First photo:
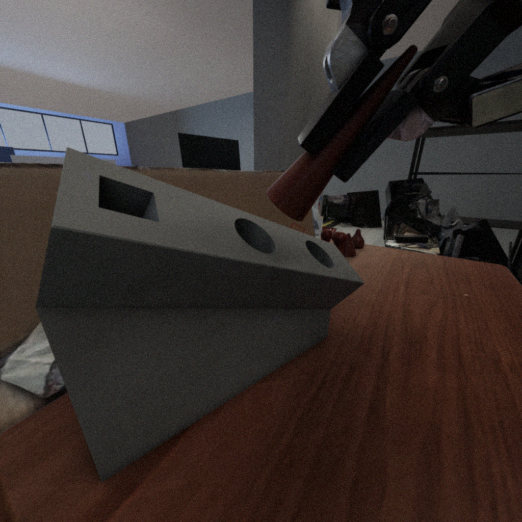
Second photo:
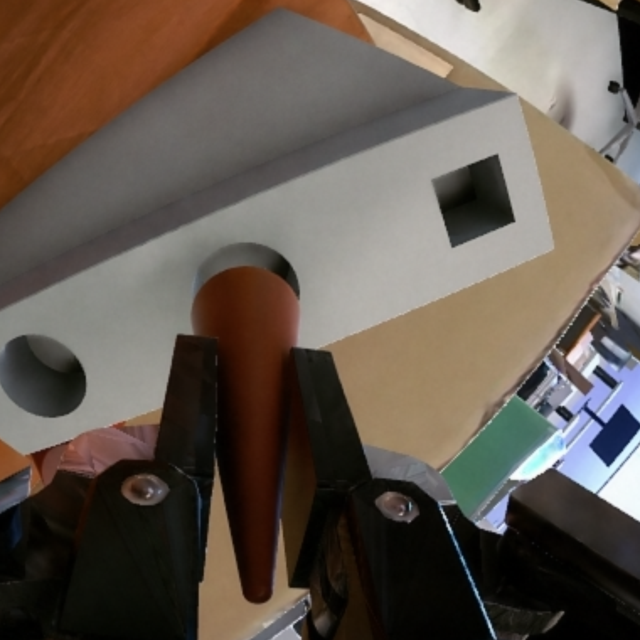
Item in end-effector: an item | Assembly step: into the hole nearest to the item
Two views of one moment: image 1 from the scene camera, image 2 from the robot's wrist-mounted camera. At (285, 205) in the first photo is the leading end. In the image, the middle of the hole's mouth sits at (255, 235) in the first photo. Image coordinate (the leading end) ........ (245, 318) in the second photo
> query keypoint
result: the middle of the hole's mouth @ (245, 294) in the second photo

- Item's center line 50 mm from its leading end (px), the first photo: (359, 114)
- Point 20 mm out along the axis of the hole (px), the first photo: (275, 209)
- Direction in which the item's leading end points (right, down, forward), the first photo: [-0.58, 0.65, 0.50]
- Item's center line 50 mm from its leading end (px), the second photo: (251, 458)
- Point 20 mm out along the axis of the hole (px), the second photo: (246, 326)
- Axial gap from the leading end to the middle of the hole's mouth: 26.7 mm
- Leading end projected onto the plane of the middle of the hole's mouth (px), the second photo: (244, 276)
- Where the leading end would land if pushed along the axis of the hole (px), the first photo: (256, 240)

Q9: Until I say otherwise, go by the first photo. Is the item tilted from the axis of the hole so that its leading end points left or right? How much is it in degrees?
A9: 0 degrees

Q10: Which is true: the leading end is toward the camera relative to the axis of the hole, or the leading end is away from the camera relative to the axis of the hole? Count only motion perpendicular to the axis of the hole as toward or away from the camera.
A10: Toward
